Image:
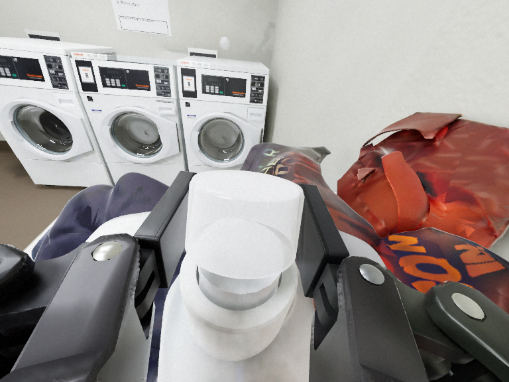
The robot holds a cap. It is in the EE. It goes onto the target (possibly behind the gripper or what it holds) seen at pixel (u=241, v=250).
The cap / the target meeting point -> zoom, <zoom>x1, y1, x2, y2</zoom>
<zoom>80, 110, 320, 350</zoom>
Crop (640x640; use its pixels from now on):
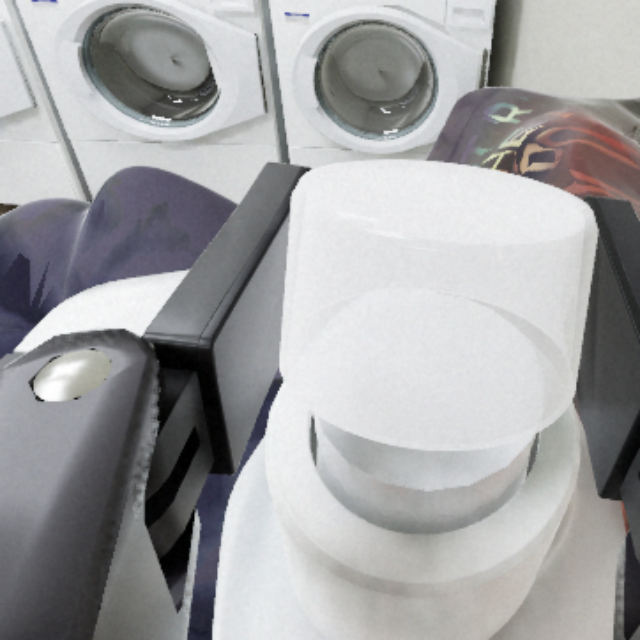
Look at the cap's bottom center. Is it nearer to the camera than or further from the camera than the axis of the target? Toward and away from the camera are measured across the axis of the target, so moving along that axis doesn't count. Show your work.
Bottom at (431, 349), target at (430, 374)
Gap along the axis ≈ 10.4 mm
Pushed straight on, it lands at (428, 389)
Its miss has a component of 15.3 px nearer to the camera
Scale that way ≈ 4.91 px/mm
Offset = 15.3 / 4.91 = 3.1 mm
Final answer: nearer
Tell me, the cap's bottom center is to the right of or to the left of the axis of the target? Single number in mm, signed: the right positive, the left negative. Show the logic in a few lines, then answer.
Bottom at (431, 349), target at (430, 374)
Gap along the axis ≈ 10.4 mm
Pushed straight on, it lands at (428, 389)
Its miss has a component of 0.8 px to the left
Scale that way ≈ 5.79 px/mm
Offset = 0.8 / 5.79 = 0.1 mm
Final answer: -0.1
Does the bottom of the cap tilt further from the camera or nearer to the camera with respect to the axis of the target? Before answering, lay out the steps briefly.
Bottom at (431, 349)
20 mm back along its center line: (445, 230)
If it were straight, that would be at (440, 254)
The difference has a component of 31.7 px further from the camera
At about 4.44 px/mm, that's 31.7 / 4.44 = 7.1 mm
Its top leans asin(7.1 / 20) = 21° that way, so its bottom points nearer to the camera
Final answer: nearer
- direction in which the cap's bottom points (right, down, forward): [-0.12, 0.96, 0.26]
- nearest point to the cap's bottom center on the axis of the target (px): (434, 334)
